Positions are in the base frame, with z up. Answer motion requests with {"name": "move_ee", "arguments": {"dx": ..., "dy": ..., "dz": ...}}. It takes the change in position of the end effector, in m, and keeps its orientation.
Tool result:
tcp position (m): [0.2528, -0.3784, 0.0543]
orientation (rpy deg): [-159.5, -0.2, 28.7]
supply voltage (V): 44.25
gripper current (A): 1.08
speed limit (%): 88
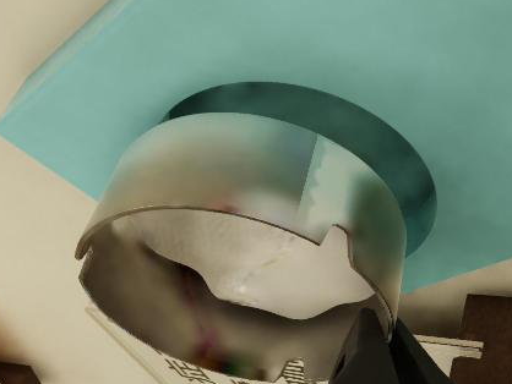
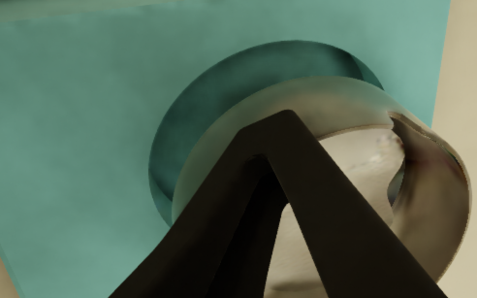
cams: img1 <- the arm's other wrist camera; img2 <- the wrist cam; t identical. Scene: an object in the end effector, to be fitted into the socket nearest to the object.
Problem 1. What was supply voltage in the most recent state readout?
44.25 V
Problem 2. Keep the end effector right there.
{"name": "move_ee", "arguments": {"dx": 0.0000, "dy": 0.0000, "dz": 0.0000}}
